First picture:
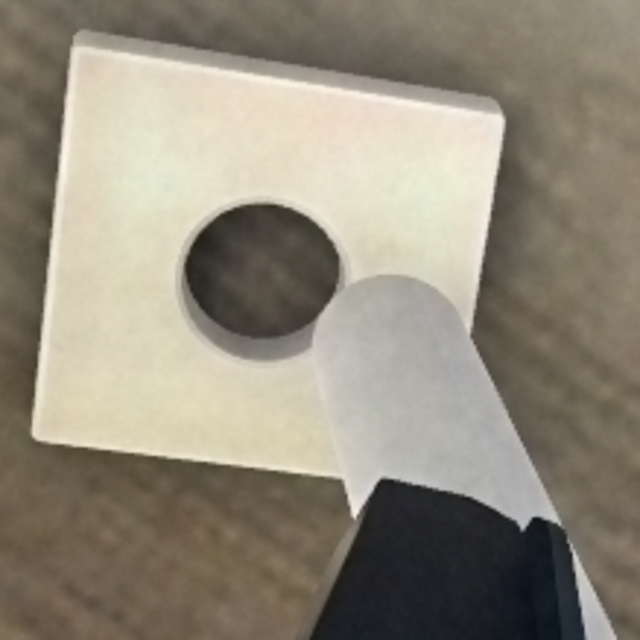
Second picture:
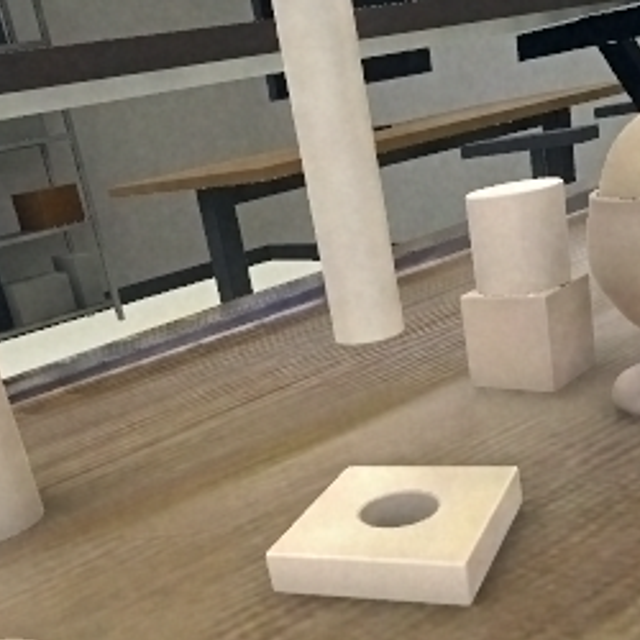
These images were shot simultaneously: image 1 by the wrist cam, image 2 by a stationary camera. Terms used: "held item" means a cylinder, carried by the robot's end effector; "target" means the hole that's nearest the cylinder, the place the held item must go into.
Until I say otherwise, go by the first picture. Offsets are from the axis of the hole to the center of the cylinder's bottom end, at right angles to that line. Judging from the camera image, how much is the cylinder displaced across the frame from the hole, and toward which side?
11.1 mm toward the right

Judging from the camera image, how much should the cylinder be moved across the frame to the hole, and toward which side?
11.1 mm toward the left

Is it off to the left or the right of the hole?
right

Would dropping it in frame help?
Yes

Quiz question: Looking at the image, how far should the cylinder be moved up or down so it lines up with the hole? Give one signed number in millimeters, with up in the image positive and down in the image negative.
-2.5 mm

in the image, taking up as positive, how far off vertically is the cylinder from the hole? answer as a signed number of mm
+2.5 mm
